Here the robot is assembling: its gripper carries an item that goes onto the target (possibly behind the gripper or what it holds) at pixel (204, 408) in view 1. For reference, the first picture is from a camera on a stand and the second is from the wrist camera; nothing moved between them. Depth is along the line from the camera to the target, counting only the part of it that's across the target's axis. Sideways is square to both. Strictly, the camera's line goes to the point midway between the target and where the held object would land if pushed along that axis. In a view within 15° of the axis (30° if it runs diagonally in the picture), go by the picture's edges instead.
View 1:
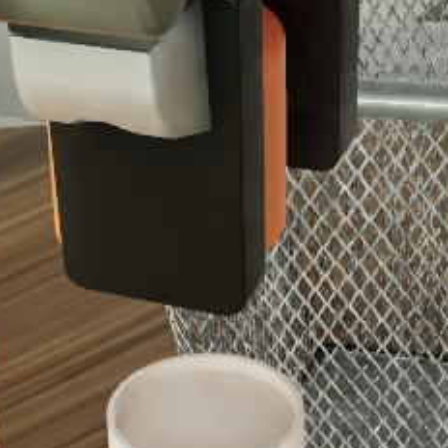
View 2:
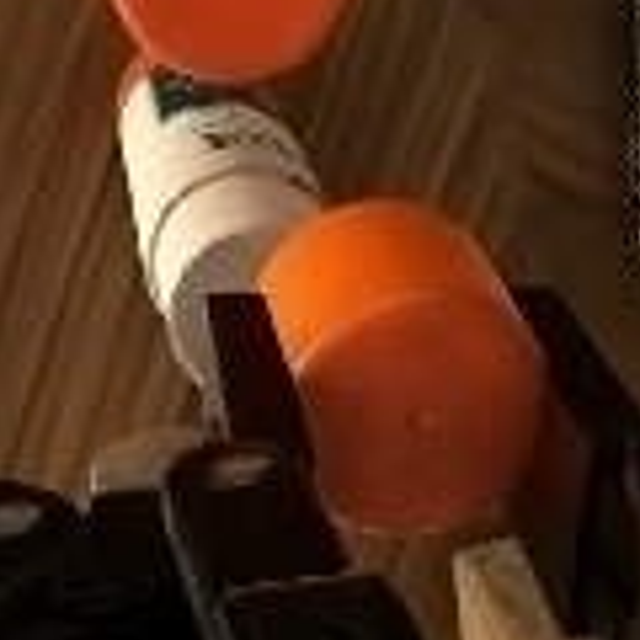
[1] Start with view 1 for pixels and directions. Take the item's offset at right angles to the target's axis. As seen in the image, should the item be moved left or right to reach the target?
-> Right
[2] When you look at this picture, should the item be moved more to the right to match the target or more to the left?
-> right
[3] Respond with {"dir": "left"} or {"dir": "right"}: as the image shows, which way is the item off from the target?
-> {"dir": "left"}
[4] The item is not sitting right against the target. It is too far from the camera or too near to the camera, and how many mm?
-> Too far from the camera, by 12 mm.
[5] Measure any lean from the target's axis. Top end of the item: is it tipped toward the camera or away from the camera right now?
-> toward
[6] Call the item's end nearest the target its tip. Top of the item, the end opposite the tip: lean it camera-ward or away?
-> Away
